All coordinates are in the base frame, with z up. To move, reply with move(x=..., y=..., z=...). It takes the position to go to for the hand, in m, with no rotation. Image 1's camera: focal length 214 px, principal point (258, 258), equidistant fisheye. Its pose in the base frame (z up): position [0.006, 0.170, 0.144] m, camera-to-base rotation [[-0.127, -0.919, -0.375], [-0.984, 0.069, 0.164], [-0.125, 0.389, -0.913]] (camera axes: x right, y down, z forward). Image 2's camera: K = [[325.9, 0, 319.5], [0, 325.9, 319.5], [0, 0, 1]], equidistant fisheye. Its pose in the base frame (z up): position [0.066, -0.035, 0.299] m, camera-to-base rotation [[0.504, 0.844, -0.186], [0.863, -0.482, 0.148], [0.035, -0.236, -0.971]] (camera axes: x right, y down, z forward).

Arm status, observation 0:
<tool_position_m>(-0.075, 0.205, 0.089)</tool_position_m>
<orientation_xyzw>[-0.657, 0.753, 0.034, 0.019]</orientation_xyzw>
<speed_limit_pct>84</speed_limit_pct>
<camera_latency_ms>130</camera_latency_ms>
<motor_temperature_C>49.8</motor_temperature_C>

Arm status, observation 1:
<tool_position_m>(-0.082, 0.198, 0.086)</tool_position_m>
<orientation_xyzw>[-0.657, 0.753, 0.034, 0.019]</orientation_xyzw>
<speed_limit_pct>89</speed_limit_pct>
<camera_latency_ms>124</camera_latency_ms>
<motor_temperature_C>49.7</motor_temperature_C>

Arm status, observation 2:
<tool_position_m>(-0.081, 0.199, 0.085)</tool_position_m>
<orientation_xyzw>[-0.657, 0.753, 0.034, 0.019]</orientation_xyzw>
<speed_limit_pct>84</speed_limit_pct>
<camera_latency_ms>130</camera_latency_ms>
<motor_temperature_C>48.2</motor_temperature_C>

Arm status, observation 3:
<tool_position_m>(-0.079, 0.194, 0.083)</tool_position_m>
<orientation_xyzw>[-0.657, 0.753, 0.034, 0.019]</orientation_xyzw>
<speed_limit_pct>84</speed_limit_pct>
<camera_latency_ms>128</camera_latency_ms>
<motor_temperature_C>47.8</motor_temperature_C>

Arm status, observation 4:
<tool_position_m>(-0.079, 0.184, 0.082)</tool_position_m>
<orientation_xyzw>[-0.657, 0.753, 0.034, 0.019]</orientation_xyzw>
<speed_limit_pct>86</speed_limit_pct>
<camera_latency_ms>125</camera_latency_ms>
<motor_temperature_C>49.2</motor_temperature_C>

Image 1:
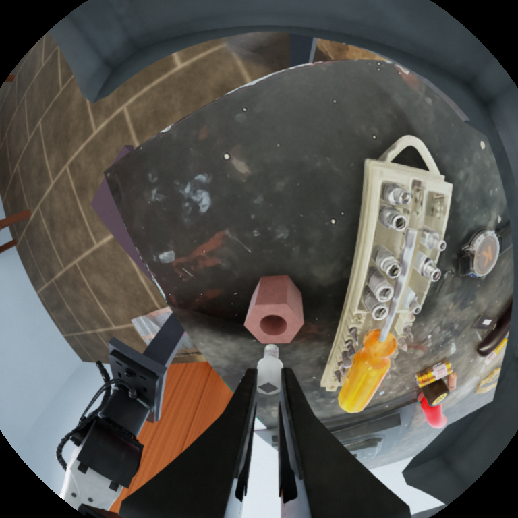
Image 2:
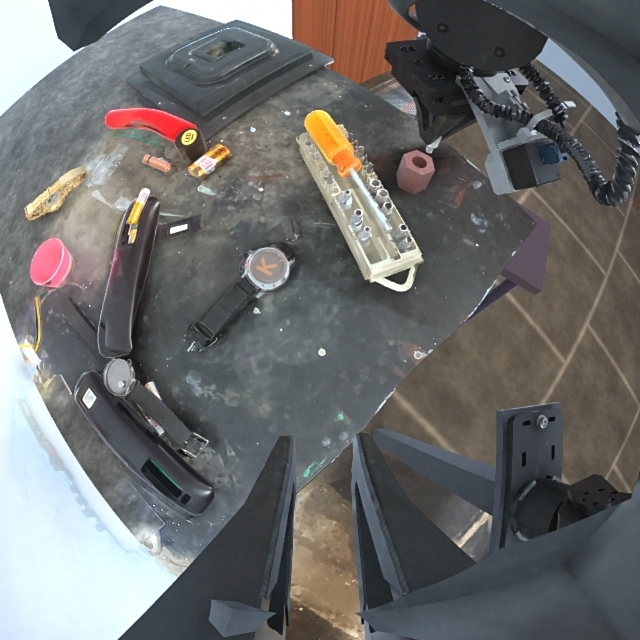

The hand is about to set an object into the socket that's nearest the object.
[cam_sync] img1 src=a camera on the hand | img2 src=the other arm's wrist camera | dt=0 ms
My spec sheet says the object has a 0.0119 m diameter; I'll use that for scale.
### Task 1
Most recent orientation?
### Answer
[-0.657, 0.753, 0.034, 0.019]

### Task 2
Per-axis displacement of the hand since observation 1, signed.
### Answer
(0.003, -0.014, -0.004)

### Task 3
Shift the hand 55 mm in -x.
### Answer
move(x=-0.134, y=0.184, z=0.082)
